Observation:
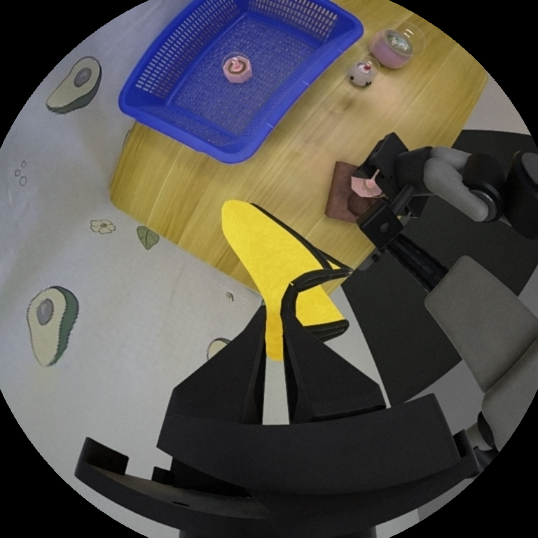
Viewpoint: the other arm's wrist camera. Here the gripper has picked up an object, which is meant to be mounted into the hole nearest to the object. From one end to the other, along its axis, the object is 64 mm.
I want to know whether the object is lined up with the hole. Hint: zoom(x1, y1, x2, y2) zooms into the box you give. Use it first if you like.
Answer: zoom(310, 120, 430, 240)
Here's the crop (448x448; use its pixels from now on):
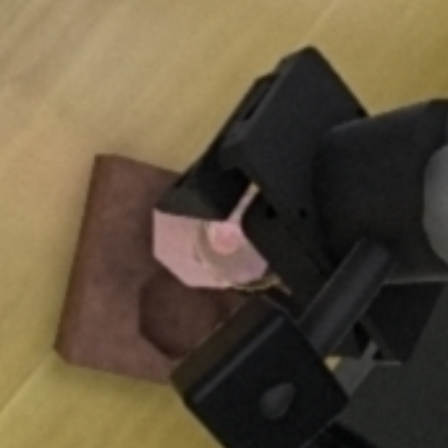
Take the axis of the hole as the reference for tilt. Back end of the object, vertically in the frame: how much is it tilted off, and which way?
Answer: 4°, up
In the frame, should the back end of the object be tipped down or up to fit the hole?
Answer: down
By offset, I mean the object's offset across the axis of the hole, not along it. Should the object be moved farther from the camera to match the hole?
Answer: Yes
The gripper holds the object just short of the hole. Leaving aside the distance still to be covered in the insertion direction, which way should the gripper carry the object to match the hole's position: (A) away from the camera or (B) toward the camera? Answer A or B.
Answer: A
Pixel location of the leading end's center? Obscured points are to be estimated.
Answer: (196, 233)
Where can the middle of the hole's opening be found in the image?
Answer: (184, 309)
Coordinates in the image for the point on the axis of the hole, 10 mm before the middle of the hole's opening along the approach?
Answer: (192, 313)
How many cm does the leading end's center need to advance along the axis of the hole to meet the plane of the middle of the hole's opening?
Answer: Hard to tell from this far: about 0 to 2.2 cm. A closer look would settle it.
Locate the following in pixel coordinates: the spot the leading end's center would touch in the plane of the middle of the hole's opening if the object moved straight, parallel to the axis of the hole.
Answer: (183, 230)
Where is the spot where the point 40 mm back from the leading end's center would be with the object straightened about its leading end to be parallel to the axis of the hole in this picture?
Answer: (236, 244)
